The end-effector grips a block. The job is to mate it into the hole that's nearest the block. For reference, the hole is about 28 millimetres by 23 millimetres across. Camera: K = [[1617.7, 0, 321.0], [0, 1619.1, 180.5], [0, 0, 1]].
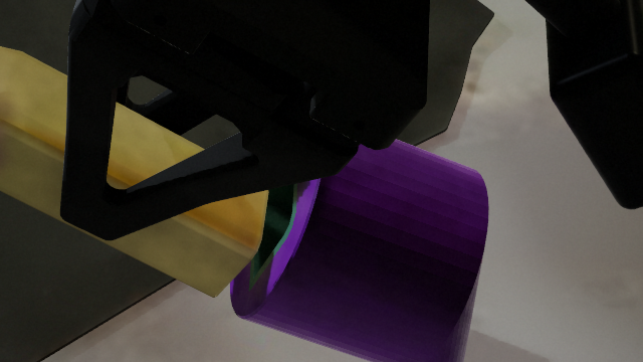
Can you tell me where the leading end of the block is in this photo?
[244, 238]
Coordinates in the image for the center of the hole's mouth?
[274, 211]
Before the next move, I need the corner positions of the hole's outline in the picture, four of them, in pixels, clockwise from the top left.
[296, 145], [291, 223], [253, 279], [258, 200]
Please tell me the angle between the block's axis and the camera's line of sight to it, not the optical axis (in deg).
72°
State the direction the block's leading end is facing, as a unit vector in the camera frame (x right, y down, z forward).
[0.83, 0.45, 0.33]
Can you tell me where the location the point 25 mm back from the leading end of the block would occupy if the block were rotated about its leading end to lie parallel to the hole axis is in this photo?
[154, 206]
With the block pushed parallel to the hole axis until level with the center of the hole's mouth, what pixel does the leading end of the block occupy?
[259, 243]
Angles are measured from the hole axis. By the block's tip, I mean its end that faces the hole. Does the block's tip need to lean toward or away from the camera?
It needs to lean toward the camera.
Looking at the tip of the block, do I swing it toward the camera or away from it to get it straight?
Toward
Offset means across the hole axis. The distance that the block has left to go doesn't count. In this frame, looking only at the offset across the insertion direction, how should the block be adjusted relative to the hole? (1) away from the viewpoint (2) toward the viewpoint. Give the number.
2
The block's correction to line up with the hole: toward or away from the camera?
Toward
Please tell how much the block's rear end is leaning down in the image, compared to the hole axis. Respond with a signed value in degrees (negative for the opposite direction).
-8
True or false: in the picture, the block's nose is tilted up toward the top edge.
False
